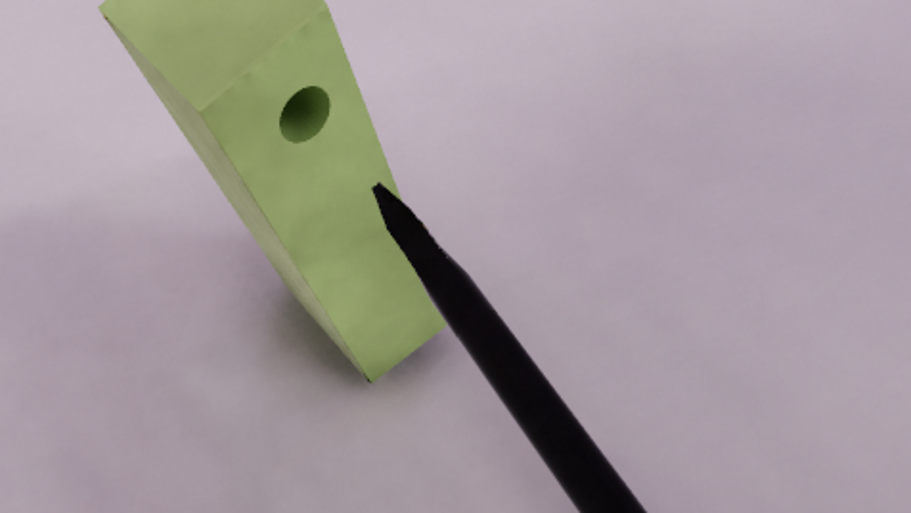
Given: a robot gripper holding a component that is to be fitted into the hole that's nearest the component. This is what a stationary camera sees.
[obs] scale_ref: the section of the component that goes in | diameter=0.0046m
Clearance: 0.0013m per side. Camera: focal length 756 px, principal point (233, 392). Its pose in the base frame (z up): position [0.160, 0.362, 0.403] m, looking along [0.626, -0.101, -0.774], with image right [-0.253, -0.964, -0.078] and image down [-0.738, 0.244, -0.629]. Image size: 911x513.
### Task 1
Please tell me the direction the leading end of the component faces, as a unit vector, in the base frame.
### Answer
[0.99, 0.11, 0.12]

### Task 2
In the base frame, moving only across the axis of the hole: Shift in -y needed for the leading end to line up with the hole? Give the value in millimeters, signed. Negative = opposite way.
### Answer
-2.1

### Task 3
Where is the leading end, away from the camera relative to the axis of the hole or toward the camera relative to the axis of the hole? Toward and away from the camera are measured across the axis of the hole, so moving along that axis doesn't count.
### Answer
away

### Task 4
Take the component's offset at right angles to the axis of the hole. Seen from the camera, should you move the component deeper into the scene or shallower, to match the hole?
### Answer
Shallower

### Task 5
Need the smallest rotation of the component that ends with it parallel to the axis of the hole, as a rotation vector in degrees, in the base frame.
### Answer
[-2, 7, 6]

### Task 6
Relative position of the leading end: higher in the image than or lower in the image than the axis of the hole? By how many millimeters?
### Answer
lower, 0.7 mm

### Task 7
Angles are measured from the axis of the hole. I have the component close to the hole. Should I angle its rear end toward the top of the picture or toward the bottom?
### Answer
Top

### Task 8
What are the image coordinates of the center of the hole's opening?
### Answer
(305, 115)

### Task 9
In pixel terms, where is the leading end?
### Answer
(377, 187)

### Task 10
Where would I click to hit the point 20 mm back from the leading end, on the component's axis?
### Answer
(467, 312)

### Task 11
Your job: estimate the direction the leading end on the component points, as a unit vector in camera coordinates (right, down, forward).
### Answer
[-0.36, -0.78, 0.51]

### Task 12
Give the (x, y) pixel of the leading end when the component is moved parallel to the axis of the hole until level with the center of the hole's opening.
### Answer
(319, 136)
